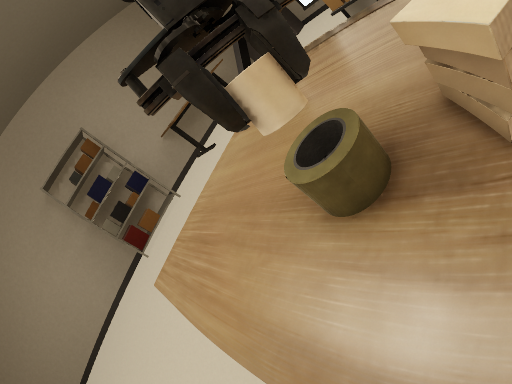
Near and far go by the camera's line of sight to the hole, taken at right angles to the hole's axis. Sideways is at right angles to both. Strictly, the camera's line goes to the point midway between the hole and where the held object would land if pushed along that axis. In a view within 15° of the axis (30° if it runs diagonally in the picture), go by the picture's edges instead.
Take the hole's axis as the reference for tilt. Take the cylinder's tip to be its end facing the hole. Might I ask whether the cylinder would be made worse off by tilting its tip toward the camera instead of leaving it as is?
Yes
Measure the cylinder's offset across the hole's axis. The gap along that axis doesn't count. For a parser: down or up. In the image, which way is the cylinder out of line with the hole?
down
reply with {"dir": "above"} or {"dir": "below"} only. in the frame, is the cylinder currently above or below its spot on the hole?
{"dir": "below"}
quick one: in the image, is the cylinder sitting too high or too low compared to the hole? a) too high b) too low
b
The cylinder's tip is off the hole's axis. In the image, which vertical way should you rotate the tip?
Up
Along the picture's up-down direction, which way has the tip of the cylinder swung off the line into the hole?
Downward
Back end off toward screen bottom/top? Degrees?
Toward screen top, 8°
